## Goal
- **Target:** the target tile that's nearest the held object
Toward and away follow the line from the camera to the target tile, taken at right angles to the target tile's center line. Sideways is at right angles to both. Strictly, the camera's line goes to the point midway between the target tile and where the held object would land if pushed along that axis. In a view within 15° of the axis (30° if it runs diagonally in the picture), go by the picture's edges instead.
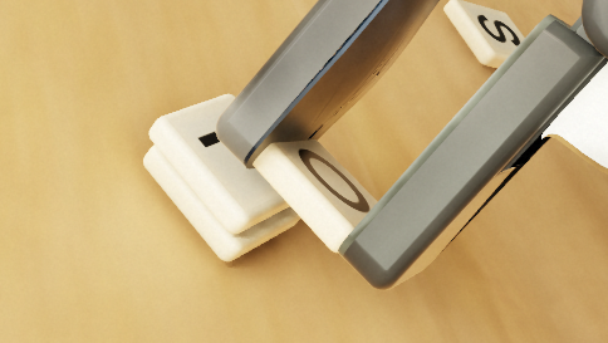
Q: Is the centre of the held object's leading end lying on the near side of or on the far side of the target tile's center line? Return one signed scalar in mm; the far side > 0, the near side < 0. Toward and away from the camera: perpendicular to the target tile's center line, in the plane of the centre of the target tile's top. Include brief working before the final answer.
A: Bottom at (314, 202), target tile at (239, 150)
Gap along the axis ≈ 3.8 mm
Pushed straight on, it lands at (298, 219)
Its miss has a component of 12.3 px to the near side
Scale that way ≈ 4.11 px/mm
Offset = 12.3 / 4.11 = 3.0 mm
Answer: -3.0
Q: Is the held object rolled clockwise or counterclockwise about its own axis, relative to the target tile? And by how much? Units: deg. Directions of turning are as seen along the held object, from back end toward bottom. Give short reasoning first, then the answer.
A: Across its bottom, its midline runs from (267, 153) to (364, 256)
Matched to the target tile, that would run from (264, 153) to (368, 255)
So it's rolled about 8° clockwise
Answer: Clockwise, 8°
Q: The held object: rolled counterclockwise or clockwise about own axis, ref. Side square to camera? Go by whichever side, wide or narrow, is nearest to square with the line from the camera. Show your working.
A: Across its bottom, its midline runs from (267, 153) to (364, 256)
Square to the camera, that would run from (260, 154) to (370, 253)
So it's rolled about 19° clockwise
Answer: Clockwise
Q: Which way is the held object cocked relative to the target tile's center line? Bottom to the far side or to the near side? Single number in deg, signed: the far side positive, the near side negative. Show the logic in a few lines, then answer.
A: If it were straight, the held object would be seen about 56° from end-on
It's seen about 73° from end-on
Its back end leans 73 - 56 = 17° to the far side, so its bottom points to the near side
Answer: -17
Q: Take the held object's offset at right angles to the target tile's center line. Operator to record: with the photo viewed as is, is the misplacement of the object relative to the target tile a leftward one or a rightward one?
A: Rightward
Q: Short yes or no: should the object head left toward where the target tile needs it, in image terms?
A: Yes
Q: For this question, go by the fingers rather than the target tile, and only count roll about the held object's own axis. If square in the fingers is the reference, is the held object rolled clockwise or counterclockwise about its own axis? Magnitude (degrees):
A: Clockwise, 7°
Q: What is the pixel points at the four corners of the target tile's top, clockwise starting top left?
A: (155, 114), (232, 88), (319, 184), (246, 222)
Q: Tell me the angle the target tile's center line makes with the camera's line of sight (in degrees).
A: 56°
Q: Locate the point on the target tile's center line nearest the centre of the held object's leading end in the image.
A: (253, 132)
